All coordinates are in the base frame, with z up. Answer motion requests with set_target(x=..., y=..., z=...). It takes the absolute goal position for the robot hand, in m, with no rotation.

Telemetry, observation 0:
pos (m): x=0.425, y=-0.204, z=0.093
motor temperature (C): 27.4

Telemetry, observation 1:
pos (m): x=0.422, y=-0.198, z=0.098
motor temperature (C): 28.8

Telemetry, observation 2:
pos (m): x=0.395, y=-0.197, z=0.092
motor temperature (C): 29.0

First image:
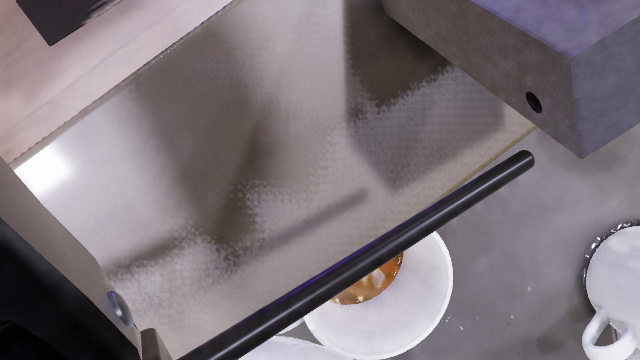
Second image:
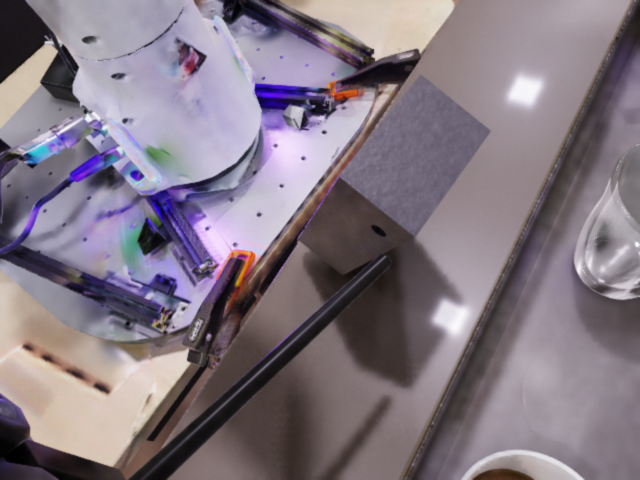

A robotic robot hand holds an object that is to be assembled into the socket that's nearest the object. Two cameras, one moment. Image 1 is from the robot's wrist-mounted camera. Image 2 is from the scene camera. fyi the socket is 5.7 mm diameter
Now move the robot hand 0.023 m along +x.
set_target(x=0.418, y=-0.197, z=0.092)
